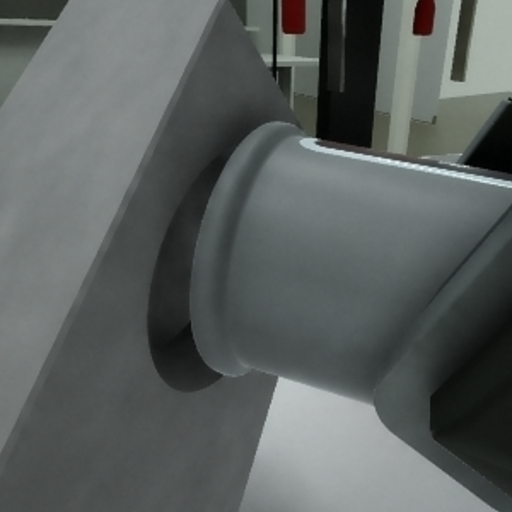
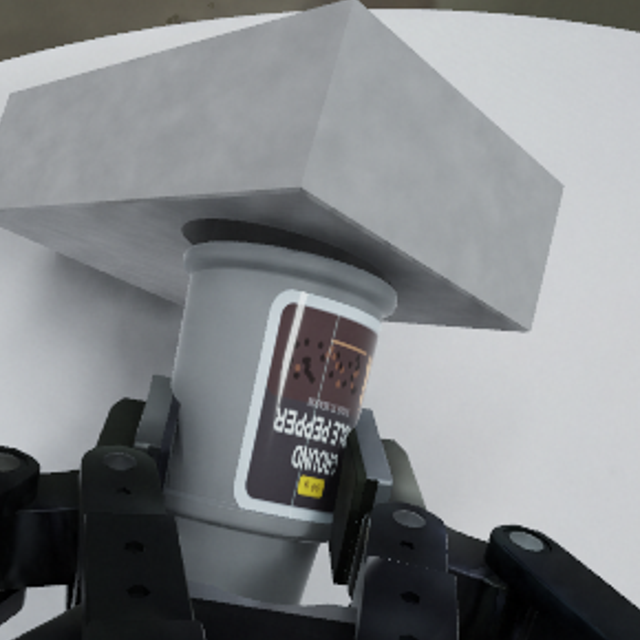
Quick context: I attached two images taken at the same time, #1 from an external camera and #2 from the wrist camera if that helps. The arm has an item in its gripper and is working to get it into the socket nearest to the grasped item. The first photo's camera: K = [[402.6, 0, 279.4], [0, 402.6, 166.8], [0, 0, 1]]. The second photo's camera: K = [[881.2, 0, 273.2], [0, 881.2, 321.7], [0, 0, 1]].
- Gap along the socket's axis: 3.3 mm
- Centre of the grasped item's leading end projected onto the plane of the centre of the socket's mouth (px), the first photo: [242, 236]
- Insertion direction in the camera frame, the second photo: [0.27, -0.95, 0.17]
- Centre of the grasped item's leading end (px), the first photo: [257, 240]
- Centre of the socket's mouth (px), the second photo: [285, 260]
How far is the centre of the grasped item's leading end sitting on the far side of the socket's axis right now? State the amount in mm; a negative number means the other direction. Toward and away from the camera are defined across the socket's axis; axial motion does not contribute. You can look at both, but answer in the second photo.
-4.5
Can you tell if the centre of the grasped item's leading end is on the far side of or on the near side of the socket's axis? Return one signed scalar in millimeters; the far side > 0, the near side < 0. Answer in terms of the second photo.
-4.5
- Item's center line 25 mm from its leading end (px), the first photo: [394, 276]
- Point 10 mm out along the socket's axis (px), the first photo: [284, 276]
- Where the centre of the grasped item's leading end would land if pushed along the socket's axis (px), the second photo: [295, 258]
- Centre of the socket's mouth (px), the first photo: [237, 262]
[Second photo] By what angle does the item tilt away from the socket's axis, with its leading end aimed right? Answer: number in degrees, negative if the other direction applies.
-3
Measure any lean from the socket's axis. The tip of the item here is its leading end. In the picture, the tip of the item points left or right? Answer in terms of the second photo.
left
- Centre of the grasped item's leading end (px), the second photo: [291, 273]
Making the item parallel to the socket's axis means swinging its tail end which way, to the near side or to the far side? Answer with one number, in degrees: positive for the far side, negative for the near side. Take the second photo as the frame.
-1
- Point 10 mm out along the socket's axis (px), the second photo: [272, 304]
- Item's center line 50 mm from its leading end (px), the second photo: [238, 513]
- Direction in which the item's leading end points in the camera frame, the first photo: [-0.91, -0.16, 0.38]
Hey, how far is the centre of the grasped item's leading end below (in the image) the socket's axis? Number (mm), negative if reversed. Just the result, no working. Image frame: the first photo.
-4.8
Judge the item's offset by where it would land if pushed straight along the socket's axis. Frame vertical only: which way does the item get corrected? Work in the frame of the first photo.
Toward the bottom
